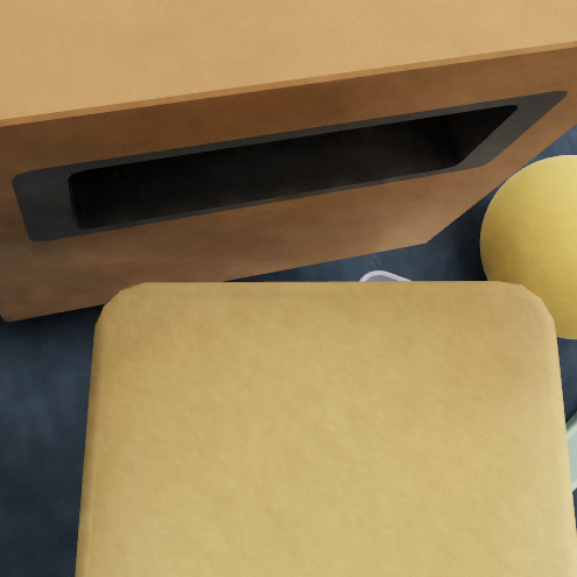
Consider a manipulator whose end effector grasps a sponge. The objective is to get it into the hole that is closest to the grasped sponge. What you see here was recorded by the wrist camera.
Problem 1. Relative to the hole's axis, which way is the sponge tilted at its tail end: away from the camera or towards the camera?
towards
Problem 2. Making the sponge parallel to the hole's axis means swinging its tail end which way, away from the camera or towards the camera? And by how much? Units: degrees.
2.4° away
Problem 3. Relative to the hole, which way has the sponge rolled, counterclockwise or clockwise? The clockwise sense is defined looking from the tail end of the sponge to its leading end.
counterclockwise
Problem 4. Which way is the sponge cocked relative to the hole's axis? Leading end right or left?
right
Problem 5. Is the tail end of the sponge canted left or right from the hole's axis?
left
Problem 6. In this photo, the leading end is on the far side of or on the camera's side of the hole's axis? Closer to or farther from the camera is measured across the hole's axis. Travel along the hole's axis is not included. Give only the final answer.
far side
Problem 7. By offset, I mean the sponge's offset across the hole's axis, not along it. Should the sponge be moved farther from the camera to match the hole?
No
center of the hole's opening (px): (291, 169)
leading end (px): (322, 295)
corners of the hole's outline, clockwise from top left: (66, 172), (523, 102), (455, 166), (74, 231)
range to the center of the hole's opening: 15.6 cm
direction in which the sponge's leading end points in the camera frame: [0.01, -0.93, 0.36]
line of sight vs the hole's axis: 73.5°
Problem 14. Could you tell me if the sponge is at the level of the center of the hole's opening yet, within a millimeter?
no
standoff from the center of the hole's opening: 21.7 mm
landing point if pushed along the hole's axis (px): (293, 173)
